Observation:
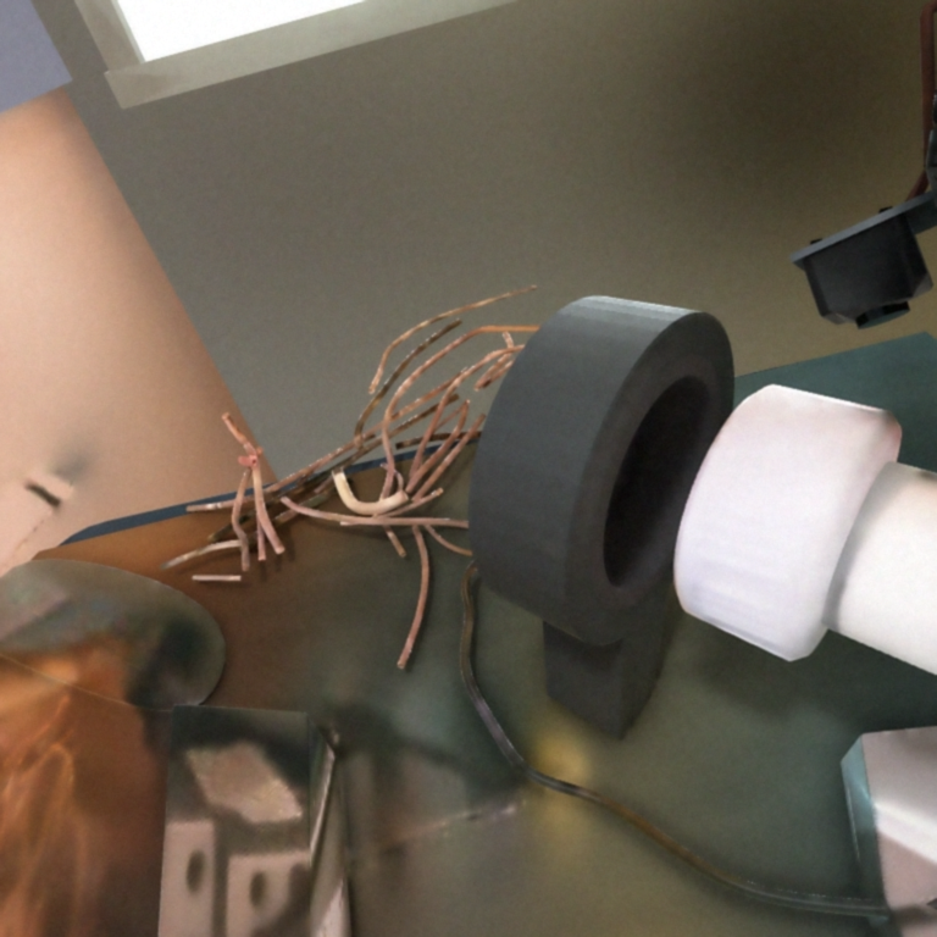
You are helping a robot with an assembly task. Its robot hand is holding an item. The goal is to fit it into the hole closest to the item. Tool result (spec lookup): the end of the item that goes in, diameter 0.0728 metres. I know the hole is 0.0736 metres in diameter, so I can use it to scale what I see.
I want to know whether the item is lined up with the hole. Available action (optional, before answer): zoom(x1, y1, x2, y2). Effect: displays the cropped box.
zoom(497, 240, 937, 680)
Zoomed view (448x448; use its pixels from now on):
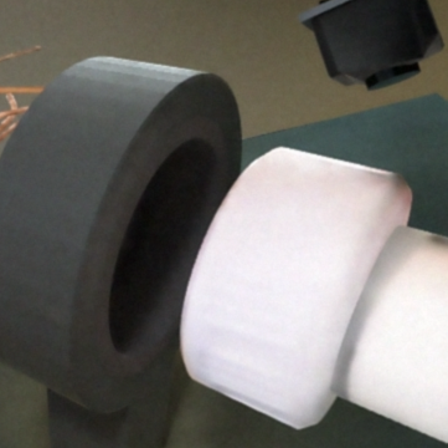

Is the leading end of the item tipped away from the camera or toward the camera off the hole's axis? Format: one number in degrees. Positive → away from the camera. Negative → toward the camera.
0.9

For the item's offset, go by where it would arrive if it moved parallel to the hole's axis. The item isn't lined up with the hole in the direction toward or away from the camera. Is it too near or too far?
Too near

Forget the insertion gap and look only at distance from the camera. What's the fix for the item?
Move it away from the camera.

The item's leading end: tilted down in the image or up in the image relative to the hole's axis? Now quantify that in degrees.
1.1 deg up

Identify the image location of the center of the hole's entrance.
(169, 251)

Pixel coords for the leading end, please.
(234, 264)

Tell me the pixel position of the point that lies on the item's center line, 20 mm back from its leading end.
(303, 288)

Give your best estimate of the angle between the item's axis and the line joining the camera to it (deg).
74.1

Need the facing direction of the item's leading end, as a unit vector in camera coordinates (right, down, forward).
[-0.73, -0.31, 0.60]

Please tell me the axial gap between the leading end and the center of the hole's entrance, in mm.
21.1

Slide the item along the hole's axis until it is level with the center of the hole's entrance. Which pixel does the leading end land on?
(169, 243)
